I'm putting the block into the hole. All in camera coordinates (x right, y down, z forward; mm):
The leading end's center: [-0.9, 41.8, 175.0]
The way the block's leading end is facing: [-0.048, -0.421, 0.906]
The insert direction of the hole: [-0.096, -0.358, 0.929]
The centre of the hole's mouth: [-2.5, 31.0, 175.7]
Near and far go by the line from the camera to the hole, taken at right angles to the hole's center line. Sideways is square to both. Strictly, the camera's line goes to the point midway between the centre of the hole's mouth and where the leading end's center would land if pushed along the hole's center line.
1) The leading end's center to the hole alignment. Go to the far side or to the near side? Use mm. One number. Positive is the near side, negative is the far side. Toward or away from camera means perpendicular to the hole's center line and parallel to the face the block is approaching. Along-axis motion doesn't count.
+9.9
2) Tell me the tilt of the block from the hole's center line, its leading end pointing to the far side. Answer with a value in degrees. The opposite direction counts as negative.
-3.4
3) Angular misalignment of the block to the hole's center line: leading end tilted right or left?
right
